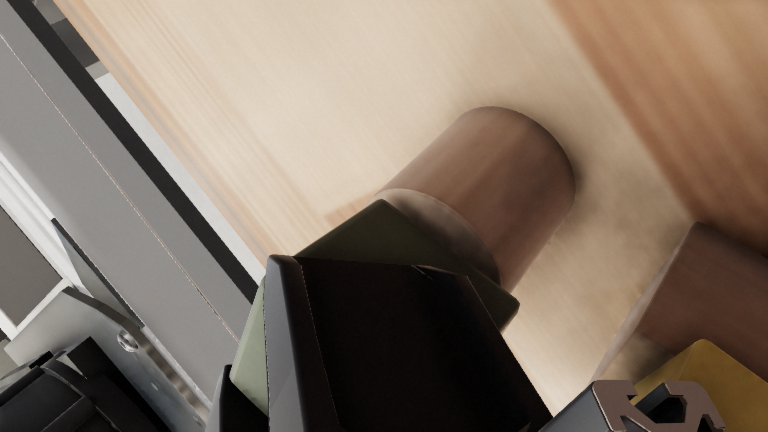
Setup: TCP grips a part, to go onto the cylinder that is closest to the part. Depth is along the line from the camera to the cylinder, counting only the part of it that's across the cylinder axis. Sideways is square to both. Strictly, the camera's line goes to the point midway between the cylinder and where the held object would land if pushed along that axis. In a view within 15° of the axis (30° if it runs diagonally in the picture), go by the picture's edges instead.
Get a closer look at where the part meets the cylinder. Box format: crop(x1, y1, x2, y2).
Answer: crop(270, 80, 600, 410)
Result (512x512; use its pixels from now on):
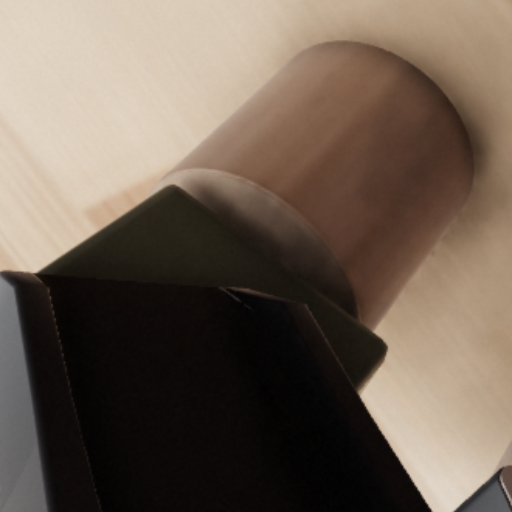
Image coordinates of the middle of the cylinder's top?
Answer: (243, 282)
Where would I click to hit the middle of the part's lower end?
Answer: (230, 344)
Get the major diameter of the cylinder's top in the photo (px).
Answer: 266
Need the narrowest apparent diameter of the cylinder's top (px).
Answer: 157
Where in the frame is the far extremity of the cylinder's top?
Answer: (196, 336)
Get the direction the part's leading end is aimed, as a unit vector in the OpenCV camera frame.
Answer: [0.54, -0.40, 0.74]
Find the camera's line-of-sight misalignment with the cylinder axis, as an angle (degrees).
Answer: 54
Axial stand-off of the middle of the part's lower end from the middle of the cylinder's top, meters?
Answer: 0.0054 m
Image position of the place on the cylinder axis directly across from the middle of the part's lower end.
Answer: (215, 312)
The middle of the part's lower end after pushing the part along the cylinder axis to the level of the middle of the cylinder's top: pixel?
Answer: (258, 313)
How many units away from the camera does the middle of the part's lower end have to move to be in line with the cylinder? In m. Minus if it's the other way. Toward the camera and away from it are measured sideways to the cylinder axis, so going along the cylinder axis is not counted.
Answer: -0.0024
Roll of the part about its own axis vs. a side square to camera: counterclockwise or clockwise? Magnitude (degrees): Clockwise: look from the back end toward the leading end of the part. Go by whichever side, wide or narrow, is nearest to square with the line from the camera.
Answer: 11° counterclockwise
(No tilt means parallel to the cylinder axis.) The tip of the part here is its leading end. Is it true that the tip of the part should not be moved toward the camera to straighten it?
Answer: No
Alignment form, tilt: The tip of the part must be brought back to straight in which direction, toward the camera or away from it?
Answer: The tip must be brought back 12° toward the camera.
